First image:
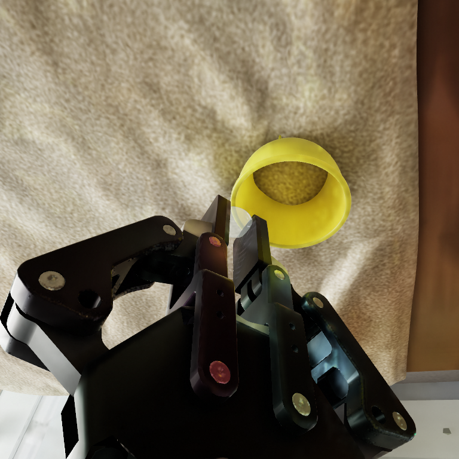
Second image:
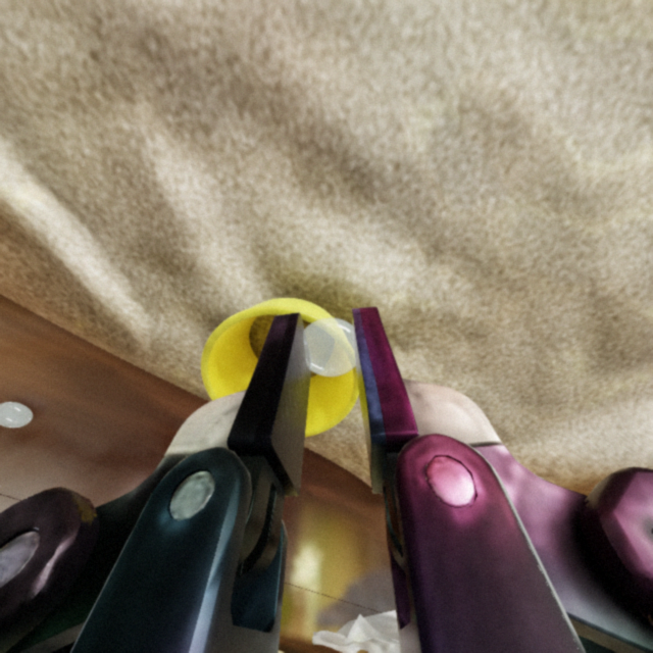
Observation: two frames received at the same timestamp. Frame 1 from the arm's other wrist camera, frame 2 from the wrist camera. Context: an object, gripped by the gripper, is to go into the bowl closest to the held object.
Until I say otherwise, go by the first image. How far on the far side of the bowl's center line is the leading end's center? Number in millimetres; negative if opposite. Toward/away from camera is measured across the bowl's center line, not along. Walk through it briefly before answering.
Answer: The first image: leading end at (234, 218), bowl at (289, 208)
The second image: leading end at (330, 342), bowl at (280, 383)
Let g be the gap along the axis, d the offset away from the first image's camera, and s the offset to the right in the first image
s ≈ -26.8 mm
In the first image it looks 5.1 mm out along the axis: 0.64 g + 0.76 d + 0.09 s = 5.1
In the second image it looks -15.8 mm out along the axis: 0.65 g - 0.43 d + 0.63 s = -15.8
Solving: g = 5.3 mm, d = 5.4 mm
Answer: 5.4
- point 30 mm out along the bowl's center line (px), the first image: (288, 251)
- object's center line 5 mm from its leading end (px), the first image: (233, 225)
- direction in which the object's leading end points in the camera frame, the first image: [0.12, -0.67, 0.73]
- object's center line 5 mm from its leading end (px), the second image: (330, 350)
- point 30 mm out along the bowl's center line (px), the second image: (255, 459)
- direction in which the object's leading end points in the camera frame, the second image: [0.02, -0.43, 0.90]
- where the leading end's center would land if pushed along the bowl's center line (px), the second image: (330, 334)
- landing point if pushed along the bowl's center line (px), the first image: (235, 211)
